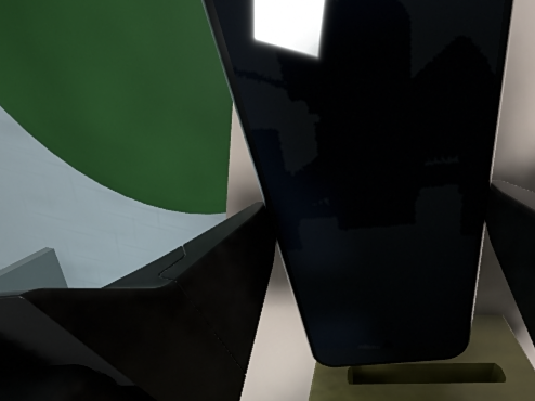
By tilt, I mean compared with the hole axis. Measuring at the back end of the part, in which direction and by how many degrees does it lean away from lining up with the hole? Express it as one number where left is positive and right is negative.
+5°
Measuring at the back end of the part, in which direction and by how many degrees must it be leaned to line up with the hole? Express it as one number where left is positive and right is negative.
-5°
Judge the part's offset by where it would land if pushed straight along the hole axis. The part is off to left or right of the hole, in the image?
Left
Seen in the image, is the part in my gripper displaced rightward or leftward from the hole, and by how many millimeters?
Leftward, 17.8 mm
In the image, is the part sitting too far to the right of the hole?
No
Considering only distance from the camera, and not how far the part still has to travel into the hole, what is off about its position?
It is too close to the camera
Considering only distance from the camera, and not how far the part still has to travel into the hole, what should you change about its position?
Move it farther from the camera
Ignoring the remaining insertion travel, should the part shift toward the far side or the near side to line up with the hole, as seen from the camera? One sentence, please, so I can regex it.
It should shift toward the far side.
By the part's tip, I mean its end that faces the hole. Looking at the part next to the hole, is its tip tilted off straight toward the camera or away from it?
Its tip is tilted off away from the camera.
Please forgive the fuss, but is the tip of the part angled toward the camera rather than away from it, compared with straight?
No
